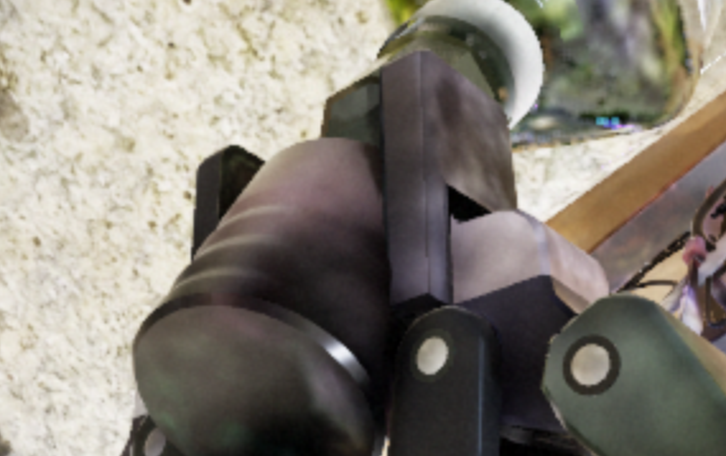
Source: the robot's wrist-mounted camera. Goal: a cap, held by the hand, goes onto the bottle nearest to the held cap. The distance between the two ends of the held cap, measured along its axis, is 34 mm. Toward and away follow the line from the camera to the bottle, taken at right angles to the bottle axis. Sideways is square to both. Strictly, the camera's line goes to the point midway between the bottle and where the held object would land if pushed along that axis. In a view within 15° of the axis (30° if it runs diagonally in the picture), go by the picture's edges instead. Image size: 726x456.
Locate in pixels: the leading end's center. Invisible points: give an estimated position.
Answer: x=350, y=233
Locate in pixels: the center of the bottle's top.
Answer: x=383, y=145
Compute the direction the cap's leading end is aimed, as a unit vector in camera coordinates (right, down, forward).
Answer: [0.27, -0.51, 0.82]
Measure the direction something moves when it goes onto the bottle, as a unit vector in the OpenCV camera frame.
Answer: [0.35, -0.37, 0.86]
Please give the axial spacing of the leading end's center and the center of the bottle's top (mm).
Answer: 33.8 mm
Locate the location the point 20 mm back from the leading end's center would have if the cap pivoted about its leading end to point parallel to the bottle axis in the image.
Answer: x=284, y=303
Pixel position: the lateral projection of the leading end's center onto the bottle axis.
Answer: x=294, y=228
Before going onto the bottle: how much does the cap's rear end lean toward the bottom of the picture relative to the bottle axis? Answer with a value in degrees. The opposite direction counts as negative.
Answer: 9
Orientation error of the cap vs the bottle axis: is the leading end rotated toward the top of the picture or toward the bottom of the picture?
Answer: Up
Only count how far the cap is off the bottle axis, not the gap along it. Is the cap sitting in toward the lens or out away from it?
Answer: in
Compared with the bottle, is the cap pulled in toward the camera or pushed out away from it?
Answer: Pulled in
